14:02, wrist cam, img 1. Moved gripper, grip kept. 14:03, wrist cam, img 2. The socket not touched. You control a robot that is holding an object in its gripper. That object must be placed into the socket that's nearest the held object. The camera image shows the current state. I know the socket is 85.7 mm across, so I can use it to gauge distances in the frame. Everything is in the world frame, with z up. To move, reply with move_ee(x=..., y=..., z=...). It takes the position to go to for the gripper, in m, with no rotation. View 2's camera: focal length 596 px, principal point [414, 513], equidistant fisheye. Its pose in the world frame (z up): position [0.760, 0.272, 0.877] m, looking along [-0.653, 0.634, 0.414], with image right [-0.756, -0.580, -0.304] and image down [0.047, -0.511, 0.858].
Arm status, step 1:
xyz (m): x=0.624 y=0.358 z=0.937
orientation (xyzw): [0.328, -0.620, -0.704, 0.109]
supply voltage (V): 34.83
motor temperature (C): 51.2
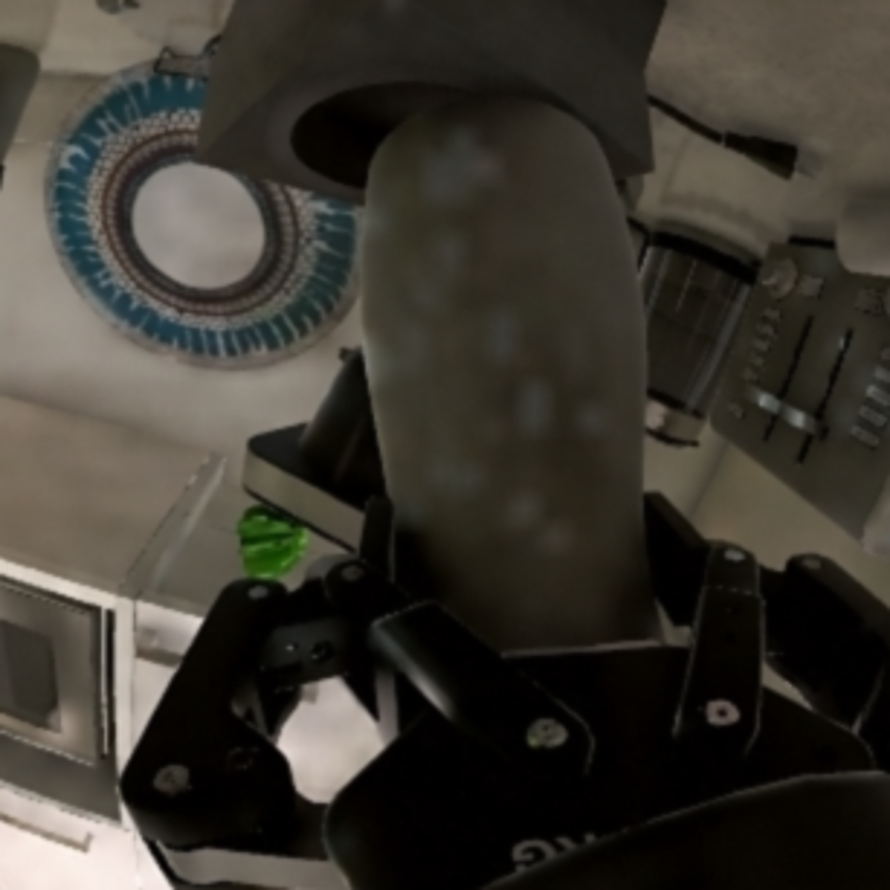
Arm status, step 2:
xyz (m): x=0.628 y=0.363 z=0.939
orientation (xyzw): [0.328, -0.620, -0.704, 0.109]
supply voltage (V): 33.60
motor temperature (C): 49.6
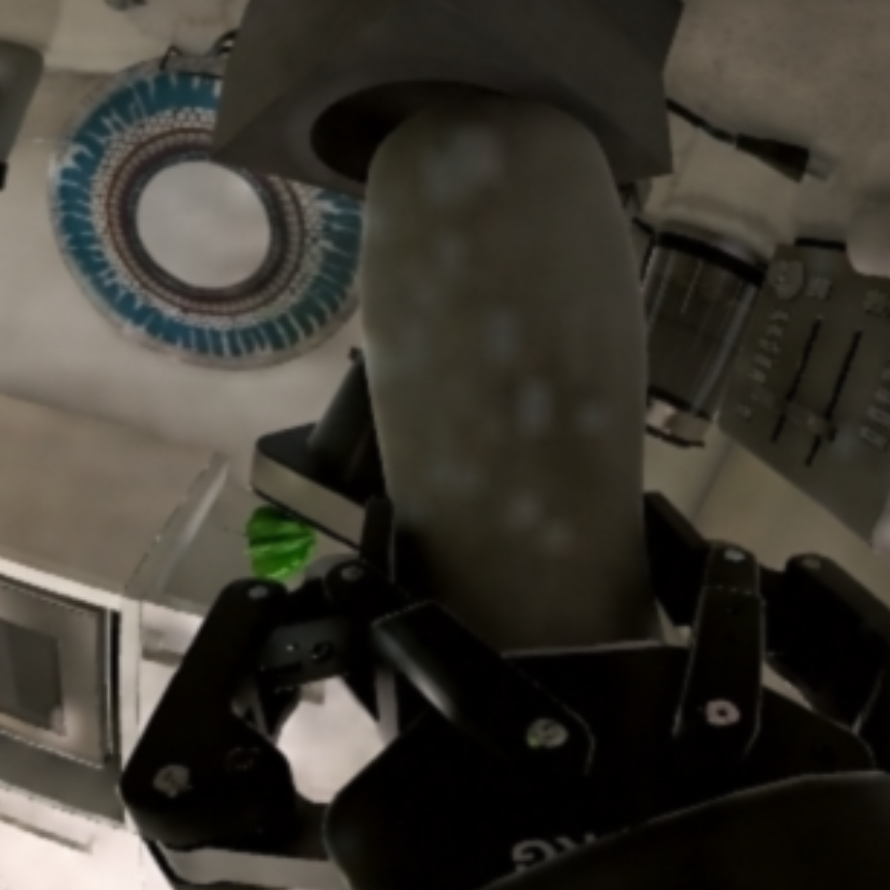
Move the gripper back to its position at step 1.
move_ee(x=0.624, y=0.358, z=0.937)
